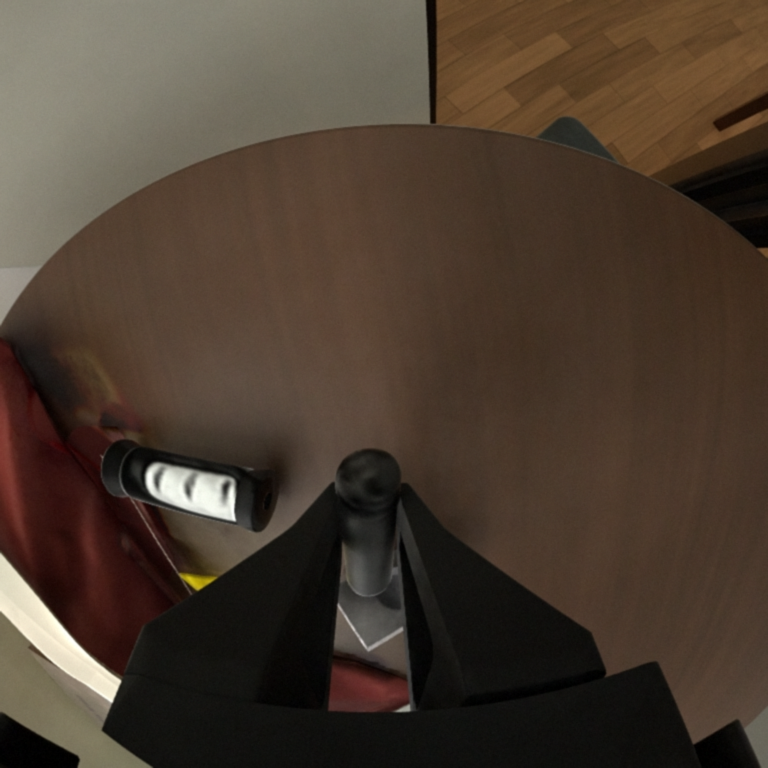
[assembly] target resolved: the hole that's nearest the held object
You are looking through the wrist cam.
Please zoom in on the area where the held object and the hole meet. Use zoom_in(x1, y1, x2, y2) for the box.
zoom_in(280, 440, 470, 630)
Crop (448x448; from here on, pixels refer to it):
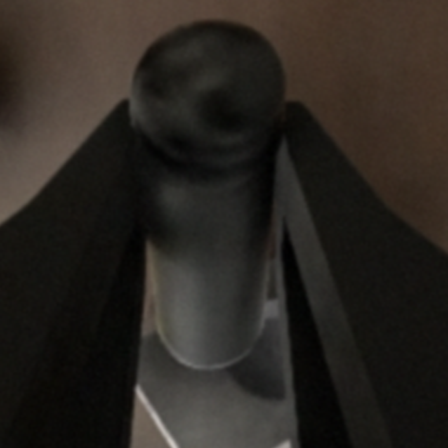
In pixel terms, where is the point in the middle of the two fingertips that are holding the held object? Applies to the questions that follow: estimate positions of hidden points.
(211, 137)
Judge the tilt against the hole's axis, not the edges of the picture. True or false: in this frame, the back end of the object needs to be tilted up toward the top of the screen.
False
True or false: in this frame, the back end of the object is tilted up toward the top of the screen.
True
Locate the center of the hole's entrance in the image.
(278, 348)
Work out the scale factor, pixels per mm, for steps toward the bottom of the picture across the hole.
5.9
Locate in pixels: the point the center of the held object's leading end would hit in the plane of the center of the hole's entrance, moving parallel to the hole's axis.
(209, 338)
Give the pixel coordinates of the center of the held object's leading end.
(209, 333)
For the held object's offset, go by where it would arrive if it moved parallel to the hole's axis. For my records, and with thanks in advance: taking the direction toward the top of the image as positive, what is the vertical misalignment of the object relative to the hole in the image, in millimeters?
+1.8 mm
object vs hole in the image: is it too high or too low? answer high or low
high
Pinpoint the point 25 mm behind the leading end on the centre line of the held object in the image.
(207, 245)
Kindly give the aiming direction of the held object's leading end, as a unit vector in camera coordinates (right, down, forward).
[-0.02, 0.85, 0.52]
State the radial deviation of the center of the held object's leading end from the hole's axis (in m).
0.0109
